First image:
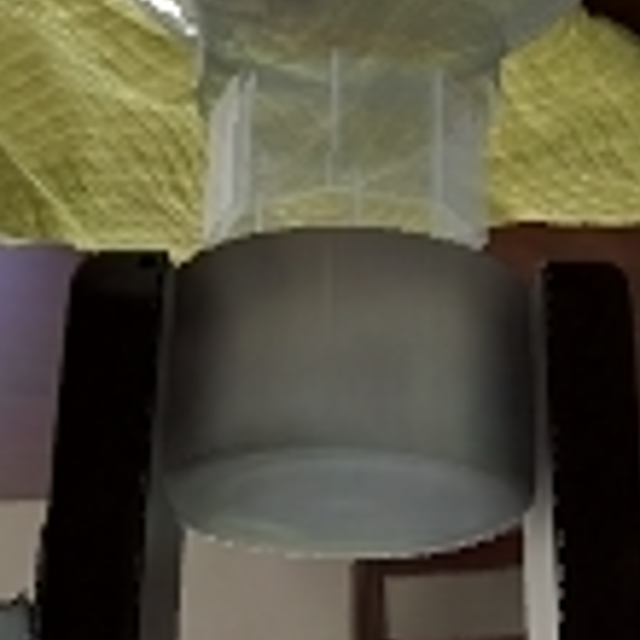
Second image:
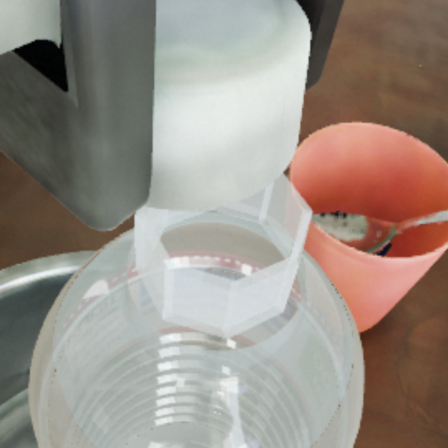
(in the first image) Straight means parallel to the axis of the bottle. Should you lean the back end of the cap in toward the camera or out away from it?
away
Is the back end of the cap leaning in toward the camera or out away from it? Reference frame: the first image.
toward
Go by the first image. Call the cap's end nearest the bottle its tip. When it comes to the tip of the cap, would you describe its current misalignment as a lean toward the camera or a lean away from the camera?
Away
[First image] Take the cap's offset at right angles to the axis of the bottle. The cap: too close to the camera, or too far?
Too close
